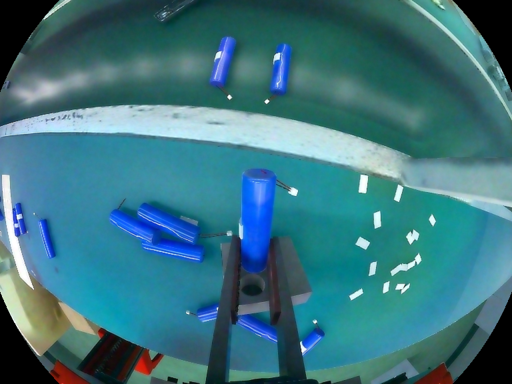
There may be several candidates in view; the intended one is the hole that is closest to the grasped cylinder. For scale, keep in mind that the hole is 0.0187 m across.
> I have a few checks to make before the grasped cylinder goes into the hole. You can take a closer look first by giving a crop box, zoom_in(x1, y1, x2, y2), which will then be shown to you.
zoom_in(170, 170, 320, 320)
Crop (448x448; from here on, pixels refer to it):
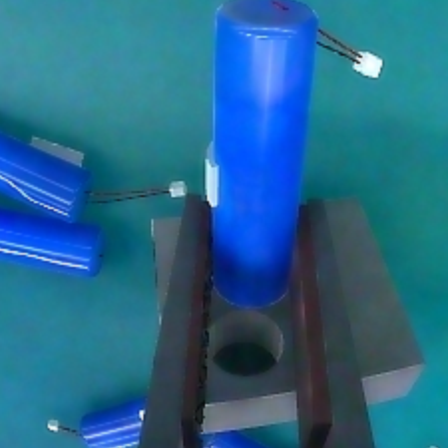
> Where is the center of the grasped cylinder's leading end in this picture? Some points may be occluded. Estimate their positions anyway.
(251, 282)
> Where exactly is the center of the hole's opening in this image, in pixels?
(245, 342)
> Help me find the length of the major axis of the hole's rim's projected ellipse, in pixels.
77
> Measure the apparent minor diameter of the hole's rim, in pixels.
66
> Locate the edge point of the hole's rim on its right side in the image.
(284, 343)
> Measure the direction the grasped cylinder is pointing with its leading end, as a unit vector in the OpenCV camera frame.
[-0.05, 0.91, 0.42]
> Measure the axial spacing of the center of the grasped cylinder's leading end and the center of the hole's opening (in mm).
12.9
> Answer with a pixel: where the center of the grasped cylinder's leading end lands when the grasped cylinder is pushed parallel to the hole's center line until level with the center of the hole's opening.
(249, 309)
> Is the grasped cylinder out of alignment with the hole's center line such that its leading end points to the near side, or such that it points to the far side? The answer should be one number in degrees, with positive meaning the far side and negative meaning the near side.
-10
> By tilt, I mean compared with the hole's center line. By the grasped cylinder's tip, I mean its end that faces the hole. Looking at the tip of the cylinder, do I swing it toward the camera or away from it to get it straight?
Away
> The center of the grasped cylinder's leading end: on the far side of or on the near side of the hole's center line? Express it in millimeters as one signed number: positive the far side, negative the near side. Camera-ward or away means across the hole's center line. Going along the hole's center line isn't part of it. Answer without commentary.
+9.6
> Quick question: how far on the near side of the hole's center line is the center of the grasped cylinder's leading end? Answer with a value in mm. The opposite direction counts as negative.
-9.6
